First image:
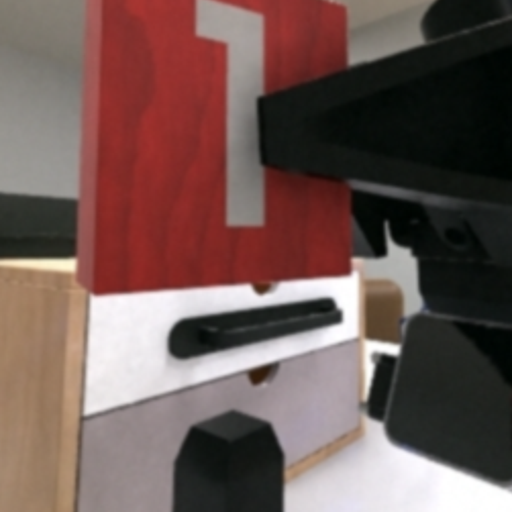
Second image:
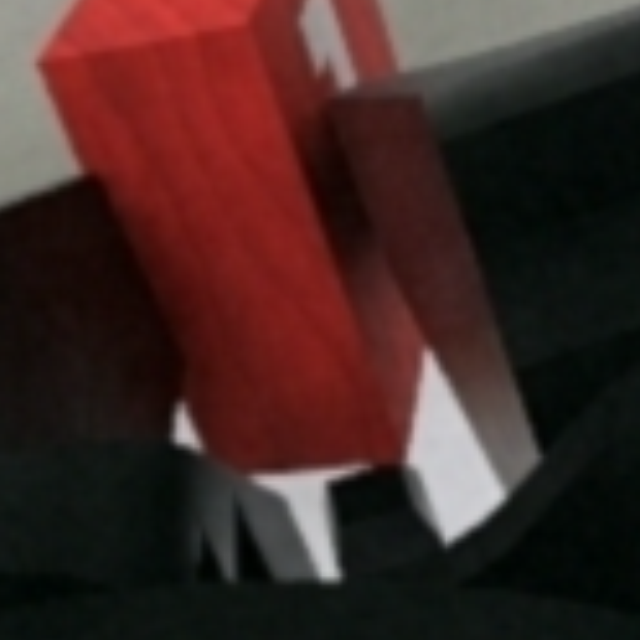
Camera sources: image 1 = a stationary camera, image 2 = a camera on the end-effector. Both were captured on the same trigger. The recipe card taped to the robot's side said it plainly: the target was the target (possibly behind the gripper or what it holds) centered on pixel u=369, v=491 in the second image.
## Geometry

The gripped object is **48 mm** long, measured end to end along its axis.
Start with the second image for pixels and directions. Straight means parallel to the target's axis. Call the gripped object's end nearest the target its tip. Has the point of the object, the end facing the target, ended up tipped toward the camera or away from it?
Toward the camera

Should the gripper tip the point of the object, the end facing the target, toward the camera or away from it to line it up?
Away from it

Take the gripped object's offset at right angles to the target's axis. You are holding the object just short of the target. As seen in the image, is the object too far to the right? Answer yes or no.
Yes

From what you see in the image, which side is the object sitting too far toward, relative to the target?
The right

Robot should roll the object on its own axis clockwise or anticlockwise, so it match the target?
anticlockwise

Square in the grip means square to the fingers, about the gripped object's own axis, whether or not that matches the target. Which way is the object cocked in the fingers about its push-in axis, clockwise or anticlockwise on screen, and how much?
clockwise, 14.2°
